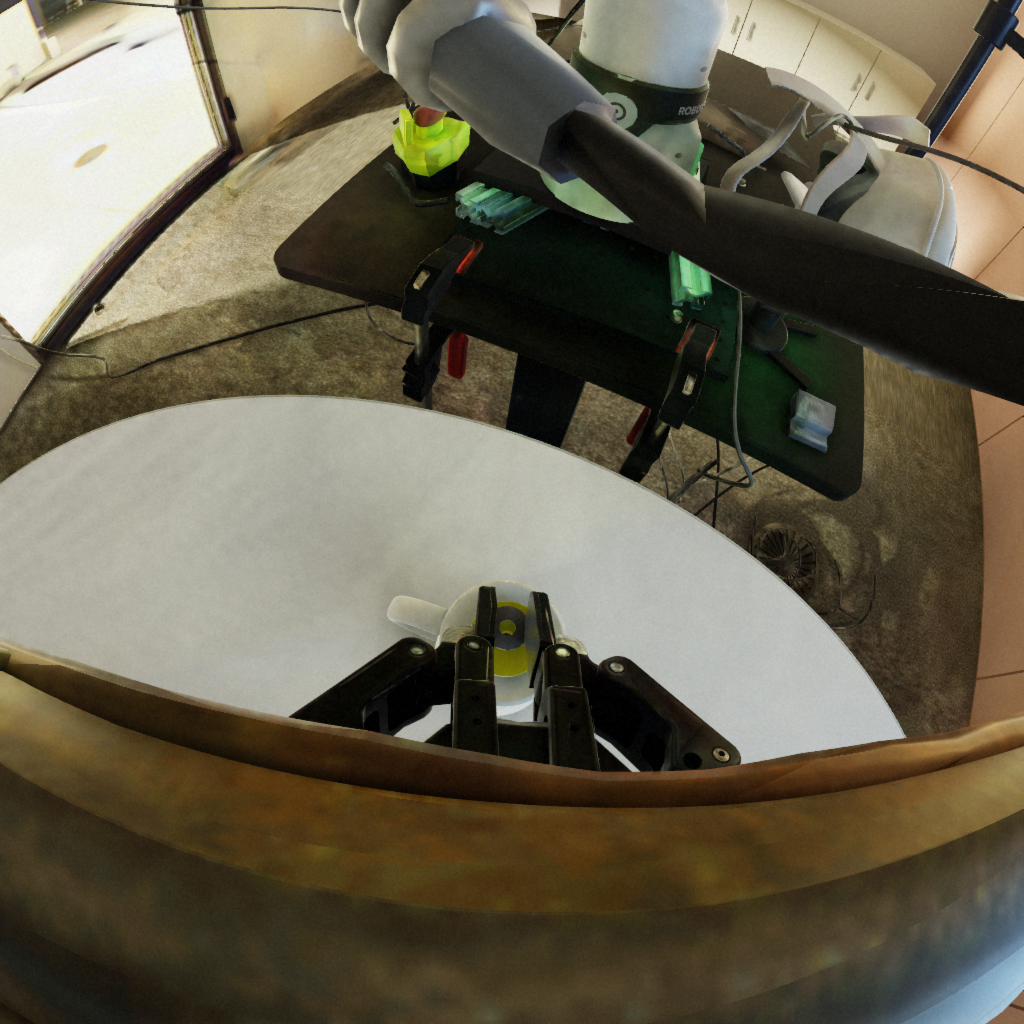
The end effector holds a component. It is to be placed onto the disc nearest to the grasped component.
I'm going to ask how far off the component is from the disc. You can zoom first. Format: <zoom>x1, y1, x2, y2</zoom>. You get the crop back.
<zoom>410, 550, 580, 720</zoom>
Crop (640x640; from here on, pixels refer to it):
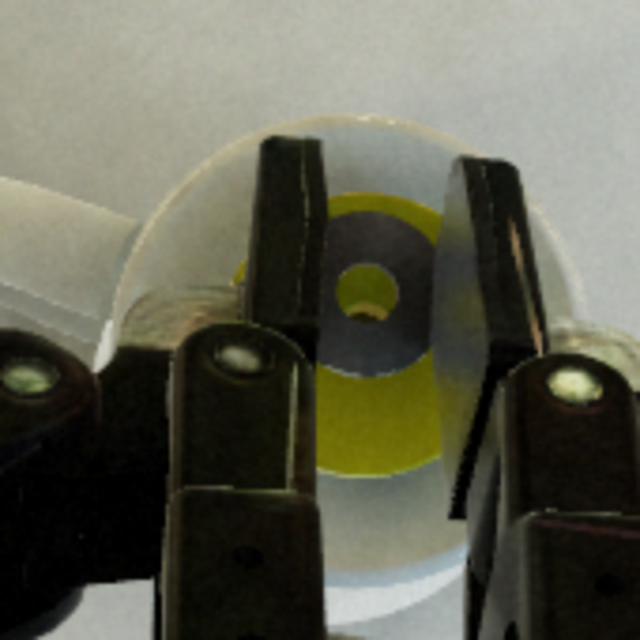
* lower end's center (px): (365, 295)
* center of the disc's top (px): (367, 332)
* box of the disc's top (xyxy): [222, 191, 510, 476]
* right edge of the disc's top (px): (511, 333)
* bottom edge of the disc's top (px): (367, 476)
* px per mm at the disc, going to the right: 8.0
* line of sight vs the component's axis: 12.7°
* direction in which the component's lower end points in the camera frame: [-0.12, 0.40, 0.91]

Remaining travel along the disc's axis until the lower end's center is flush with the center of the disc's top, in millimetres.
Unclear from nearly end-on: probably 9 to 35 mm. A look from the side would settle it.
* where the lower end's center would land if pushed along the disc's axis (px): (352, 319)
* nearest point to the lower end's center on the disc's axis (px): (382, 310)

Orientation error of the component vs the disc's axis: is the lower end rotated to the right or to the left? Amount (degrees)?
Unclear from this view: somewhere between 31.0° left and 16.0° right. A closer look or another angle would help.

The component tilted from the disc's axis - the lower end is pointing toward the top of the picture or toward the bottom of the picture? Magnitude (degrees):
Can't tell exactly from this view: probably between 12.0° up and 35.0° down. I'd look again from closer, or from another side.

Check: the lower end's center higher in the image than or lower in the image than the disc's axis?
higher

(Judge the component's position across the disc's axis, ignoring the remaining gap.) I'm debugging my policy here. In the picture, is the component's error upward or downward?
Upward
